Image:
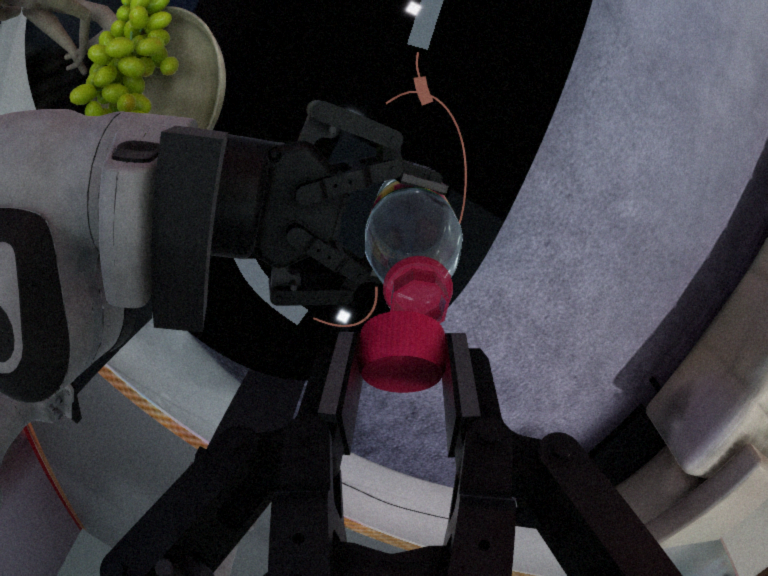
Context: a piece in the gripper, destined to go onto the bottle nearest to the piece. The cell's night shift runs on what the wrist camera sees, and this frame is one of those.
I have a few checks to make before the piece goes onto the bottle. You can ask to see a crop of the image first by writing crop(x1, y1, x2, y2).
crop(340, 230, 510, 400)
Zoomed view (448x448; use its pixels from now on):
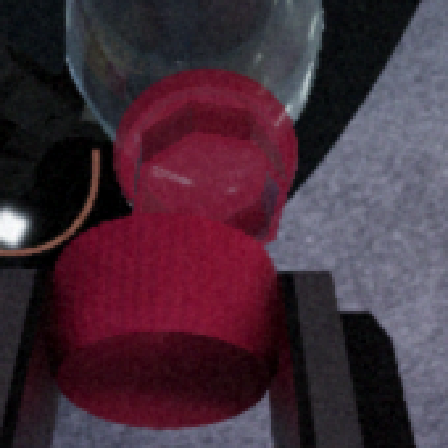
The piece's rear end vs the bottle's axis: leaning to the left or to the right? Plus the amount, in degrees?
1° left
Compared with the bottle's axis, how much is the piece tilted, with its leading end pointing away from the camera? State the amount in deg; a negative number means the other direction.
-22
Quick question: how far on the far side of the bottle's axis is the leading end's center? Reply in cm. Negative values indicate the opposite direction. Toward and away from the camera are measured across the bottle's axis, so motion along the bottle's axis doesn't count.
0.00
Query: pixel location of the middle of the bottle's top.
(209, 203)
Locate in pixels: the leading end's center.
(165, 280)
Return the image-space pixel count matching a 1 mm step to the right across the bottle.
6.4
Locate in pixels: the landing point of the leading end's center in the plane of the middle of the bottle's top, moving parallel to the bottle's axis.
(166, 205)
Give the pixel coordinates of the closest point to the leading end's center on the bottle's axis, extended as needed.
(214, 279)
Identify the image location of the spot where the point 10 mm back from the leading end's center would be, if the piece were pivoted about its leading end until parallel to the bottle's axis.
(164, 324)
